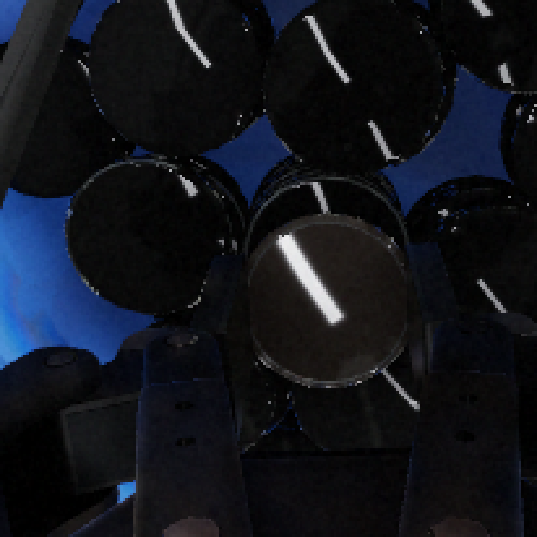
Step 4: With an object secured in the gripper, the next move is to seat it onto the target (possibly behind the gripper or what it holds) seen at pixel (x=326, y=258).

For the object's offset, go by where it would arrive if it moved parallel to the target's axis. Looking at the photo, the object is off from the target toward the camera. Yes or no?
No
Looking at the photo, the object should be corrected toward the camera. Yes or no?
Yes
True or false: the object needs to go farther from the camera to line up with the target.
False
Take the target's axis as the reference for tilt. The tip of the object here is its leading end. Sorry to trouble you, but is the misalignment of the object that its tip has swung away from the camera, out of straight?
Yes
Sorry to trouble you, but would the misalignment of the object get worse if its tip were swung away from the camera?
Yes
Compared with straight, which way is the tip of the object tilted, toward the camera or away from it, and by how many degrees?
Away from the camera, 9.9°
